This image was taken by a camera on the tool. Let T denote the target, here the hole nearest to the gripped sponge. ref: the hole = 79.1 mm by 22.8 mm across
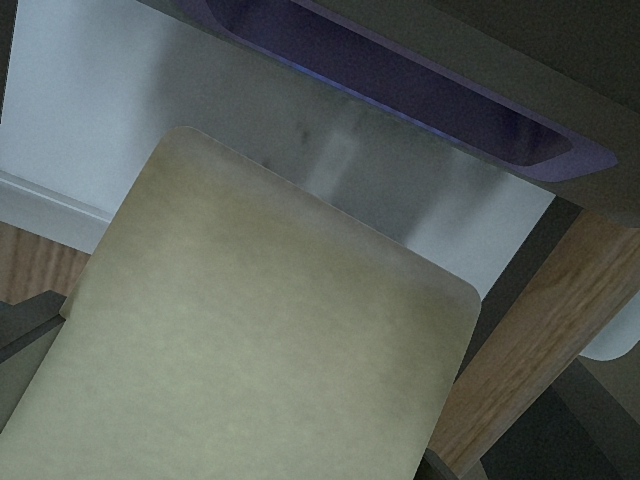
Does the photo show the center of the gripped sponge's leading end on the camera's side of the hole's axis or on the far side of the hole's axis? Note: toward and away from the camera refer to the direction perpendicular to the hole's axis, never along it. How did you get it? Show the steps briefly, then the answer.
Leading end at (344, 218), hole at (388, 82)
Gap along the axis ≈ 27.8 mm
Pushed straight in, it lands at (392, 96)
Its miss has a component of 12.1 px away from the camera
Scale that way ≈ 2.06 px/mm
Offset = 12.1 / 2.06 = 5.9 mm
Answer: far side
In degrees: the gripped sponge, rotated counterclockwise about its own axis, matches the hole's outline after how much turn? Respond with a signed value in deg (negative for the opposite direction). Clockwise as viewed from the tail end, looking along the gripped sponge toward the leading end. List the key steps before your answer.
Across its leading end, its midline runs from (184, 129) to (473, 291)
Matched to the hole, that would run from (186, 135) to (483, 292)
So it's rolled about 5° clockwise
Answer: 5
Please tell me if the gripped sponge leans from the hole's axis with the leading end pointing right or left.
right
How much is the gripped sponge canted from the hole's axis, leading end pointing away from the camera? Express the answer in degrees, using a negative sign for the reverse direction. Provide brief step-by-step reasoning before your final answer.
If it were straight, the gripped sponge would be seen about 86° from end-on
It's seen about 76° from end-on
Its tail end leans 86 - 76 = 10° towards the camera, so its leading end points away from the camera
Answer: 10
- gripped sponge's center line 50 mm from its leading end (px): (234, 448)
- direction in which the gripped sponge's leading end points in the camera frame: [0.43, -0.89, 0.16]
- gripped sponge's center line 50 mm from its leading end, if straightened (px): (257, 437)
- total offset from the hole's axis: 6.2 mm
